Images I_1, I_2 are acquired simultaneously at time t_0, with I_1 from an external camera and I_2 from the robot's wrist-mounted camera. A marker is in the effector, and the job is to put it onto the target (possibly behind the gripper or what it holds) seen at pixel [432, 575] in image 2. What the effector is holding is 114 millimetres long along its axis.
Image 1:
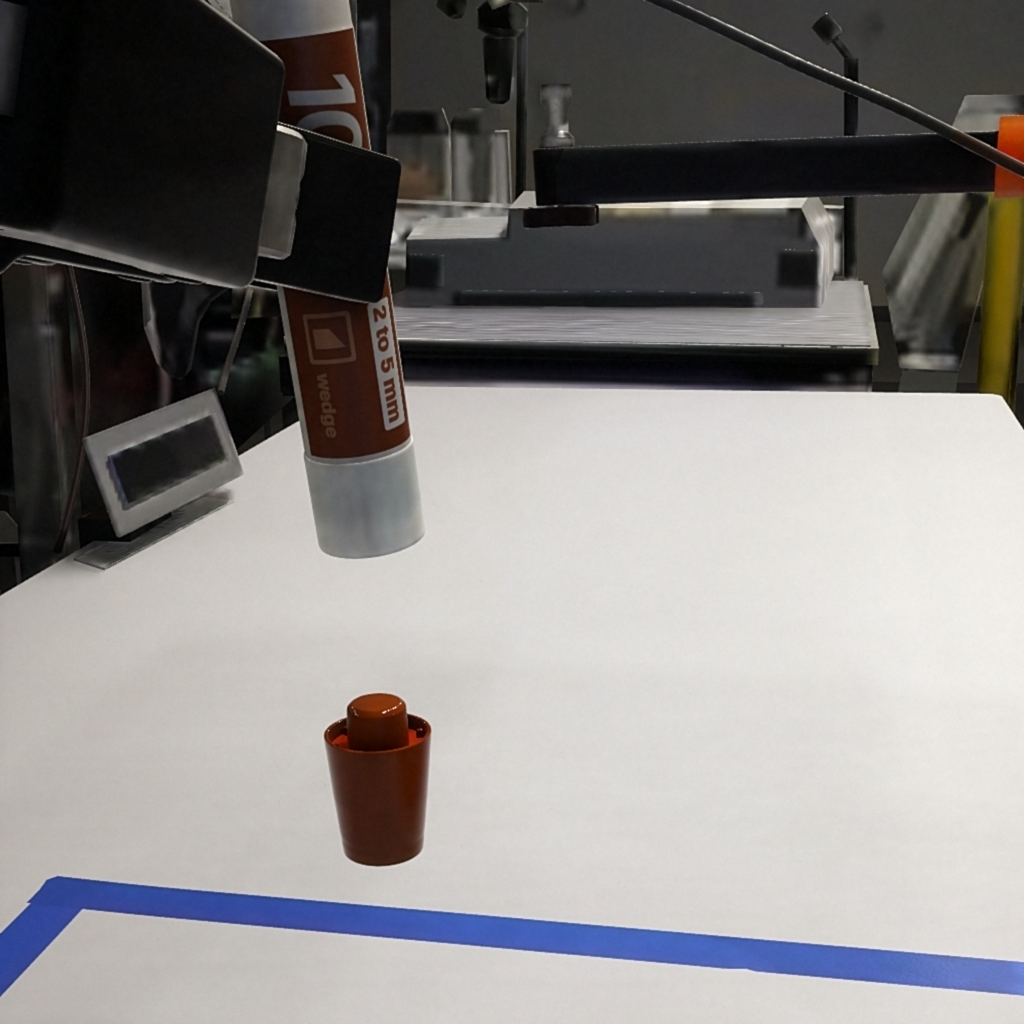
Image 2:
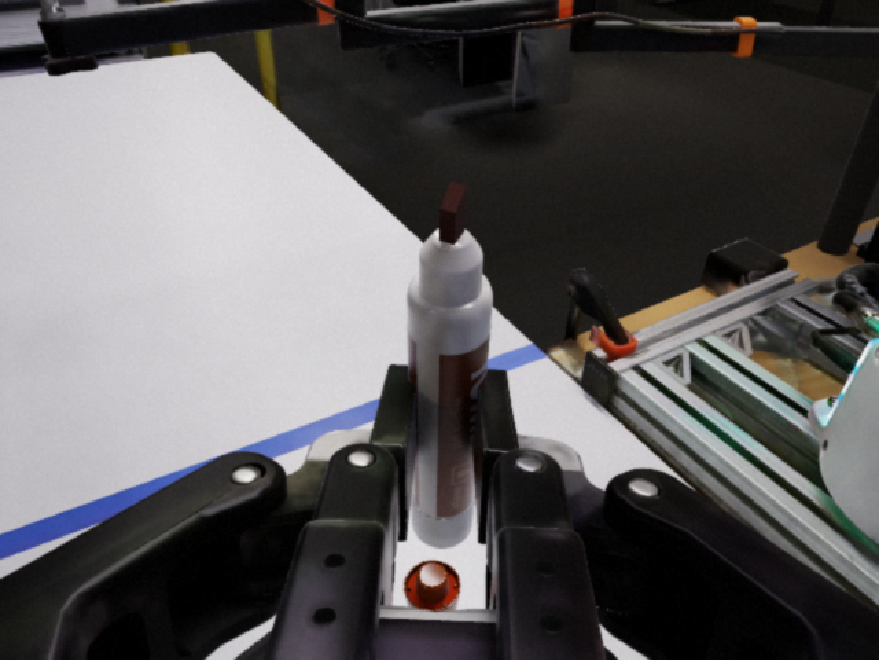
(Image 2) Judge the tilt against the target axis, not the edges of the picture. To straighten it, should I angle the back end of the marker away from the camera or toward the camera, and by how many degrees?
Away from the camera, 9 degrees
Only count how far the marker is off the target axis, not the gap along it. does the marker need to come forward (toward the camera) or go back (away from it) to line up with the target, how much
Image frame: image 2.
back, 2 mm
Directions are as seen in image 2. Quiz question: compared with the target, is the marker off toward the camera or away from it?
Toward it
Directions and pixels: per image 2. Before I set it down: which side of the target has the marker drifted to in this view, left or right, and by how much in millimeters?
Right, 3 millimeters
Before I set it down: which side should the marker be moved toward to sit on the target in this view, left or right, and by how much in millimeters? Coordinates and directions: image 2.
Left, 3 millimeters
